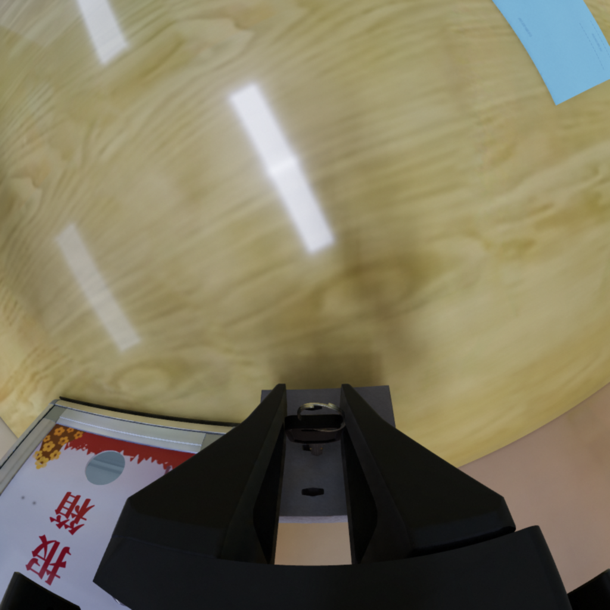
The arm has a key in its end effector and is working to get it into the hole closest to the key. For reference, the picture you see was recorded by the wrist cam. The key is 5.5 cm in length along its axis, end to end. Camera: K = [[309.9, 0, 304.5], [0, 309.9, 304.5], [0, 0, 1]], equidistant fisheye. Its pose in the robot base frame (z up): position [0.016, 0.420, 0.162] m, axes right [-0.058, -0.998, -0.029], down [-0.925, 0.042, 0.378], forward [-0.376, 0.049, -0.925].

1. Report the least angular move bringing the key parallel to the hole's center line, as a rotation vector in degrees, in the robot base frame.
[0, 2, 0]
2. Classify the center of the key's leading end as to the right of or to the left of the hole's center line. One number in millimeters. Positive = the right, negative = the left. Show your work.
Leading end at (316, 454), hole at (312, 447)
Gap along the axis ≈ 1.8 mm
Pushed straight in, it lands at (317, 455)
Its miss has a component of 3.4 px to the right
Scale that way ≈ 2.11 px/mm
Offset = 3.4 / 2.11 = 1.6 mm
So: 1.6
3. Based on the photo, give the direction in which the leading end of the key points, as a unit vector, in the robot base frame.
[-0.91, 0.00, -0.41]
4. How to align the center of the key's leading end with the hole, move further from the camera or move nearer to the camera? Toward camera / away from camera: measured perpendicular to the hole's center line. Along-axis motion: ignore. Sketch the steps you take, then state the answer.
Leading end at (316, 454), hole at (312, 447)
Gap along the axis ≈ 1.8 mm
Pushed straight in, it lands at (317, 455)
Its miss has a component of 9.0 px nearer to the camera
Scale that way ≈ 1.93 px/mm
Offset = 9.0 / 1.93 = 4.7 mm
So: Further
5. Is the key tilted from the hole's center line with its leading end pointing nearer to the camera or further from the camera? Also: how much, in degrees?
Further, 2°
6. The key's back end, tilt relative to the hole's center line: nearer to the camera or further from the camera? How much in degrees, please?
Nearer, 2°
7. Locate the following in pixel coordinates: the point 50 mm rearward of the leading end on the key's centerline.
(312, 413)
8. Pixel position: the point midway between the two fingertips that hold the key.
(313, 396)
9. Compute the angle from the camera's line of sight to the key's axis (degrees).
16°
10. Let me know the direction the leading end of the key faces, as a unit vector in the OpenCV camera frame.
[0.06, 0.69, 0.72]
